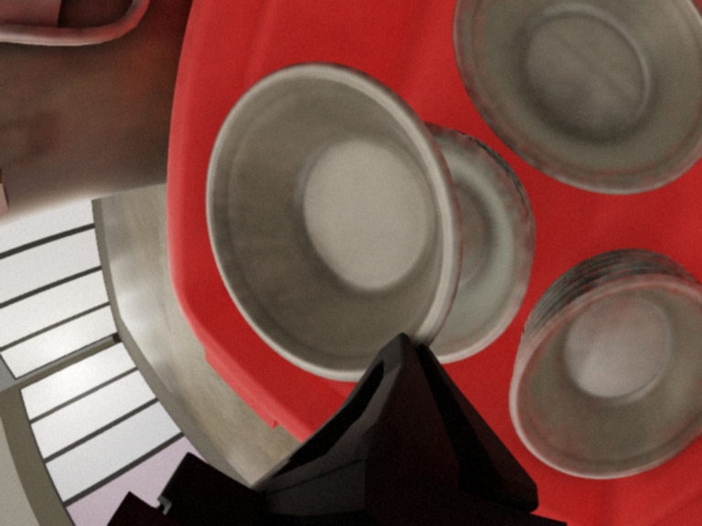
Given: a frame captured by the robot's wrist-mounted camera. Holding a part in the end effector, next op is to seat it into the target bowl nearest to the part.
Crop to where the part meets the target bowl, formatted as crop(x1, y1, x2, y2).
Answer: crop(230, 0, 660, 430)
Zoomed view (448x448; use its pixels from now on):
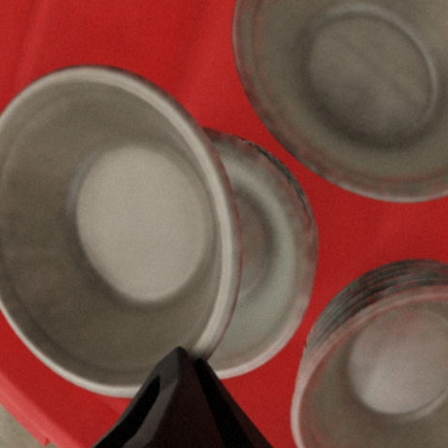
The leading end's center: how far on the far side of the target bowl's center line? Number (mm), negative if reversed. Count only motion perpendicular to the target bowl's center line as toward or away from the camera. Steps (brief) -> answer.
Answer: Leading end at (135, 223), target bowl at (174, 263)
Gap along the axis ≈ 4.1 mm
Pushed straight in, it lands at (139, 222)
Its miss has a component of 15.8 px away from the camera
Scale that way ≈ 1.54 px/mm
Offset = 15.8 / 1.54 = 10.3 mm
Answer: +10.3
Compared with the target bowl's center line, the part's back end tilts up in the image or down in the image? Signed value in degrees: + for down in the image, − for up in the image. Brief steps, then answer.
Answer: Leading end at (135, 223)
50 mm back along its center line: (71, 242)
If it were straight, that would be at (71, 243)
The difference has a component of 1.1 px up in the image
At about 2.3 px/mm, that's 1.1 / 2.3 = 0.5 mm
Its back end leans asin(0.5 / 50) = 1° that way, so its leading end points down in the image
Answer: -1
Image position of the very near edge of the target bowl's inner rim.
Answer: (294, 218)
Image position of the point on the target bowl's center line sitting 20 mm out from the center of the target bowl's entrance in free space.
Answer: (156, 274)
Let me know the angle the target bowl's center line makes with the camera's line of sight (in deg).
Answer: 31
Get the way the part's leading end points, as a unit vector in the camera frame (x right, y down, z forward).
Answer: [0.57, -0.28, 0.78]
